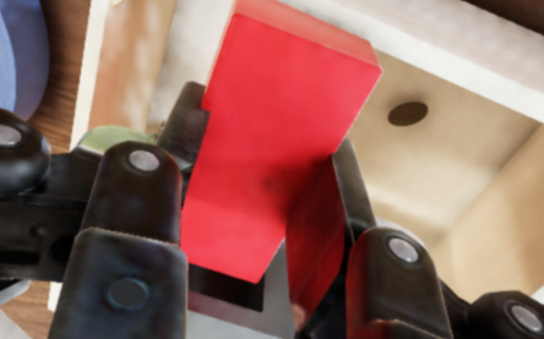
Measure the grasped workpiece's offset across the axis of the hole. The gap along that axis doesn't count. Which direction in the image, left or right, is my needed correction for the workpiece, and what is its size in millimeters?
Right, 3 mm
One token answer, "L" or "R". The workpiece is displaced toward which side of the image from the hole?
L
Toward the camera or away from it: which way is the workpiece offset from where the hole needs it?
Away
